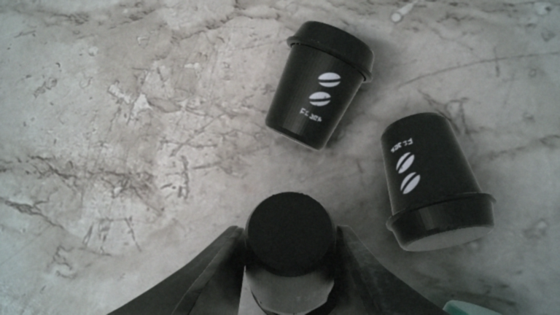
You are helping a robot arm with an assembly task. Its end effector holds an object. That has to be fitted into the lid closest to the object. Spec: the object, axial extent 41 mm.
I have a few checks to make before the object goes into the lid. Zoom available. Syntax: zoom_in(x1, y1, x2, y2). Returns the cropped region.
zoom_in(190, 165, 340, 315)
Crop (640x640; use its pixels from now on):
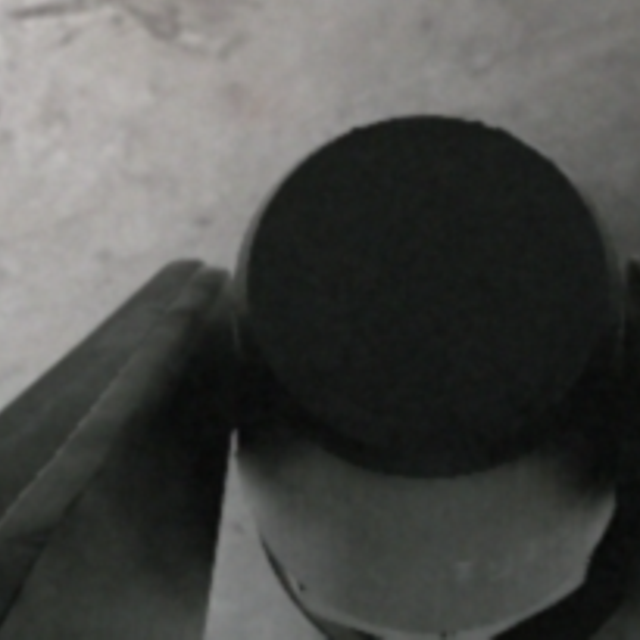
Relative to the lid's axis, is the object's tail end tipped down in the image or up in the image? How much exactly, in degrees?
up, 18 degrees
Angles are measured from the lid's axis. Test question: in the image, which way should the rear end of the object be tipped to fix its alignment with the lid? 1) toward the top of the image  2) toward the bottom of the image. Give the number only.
2
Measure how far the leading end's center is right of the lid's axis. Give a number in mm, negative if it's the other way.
-0.6
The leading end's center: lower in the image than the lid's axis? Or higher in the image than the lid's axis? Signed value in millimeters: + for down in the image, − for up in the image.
0.0
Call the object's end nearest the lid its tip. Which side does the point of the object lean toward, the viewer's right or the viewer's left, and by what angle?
The viewer's left, 9°
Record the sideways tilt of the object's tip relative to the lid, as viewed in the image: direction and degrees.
Left, 9°
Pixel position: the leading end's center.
[430, 464]
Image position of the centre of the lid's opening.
[451, 463]
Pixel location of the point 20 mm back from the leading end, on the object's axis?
[429, 382]
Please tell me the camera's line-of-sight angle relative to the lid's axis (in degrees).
10 degrees
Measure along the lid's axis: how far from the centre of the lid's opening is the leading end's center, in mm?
Unclear from nearly end-on: roughly 0 to 18 mm. A side view would settle it.
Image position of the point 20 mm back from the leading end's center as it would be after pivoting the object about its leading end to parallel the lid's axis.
[382, 467]
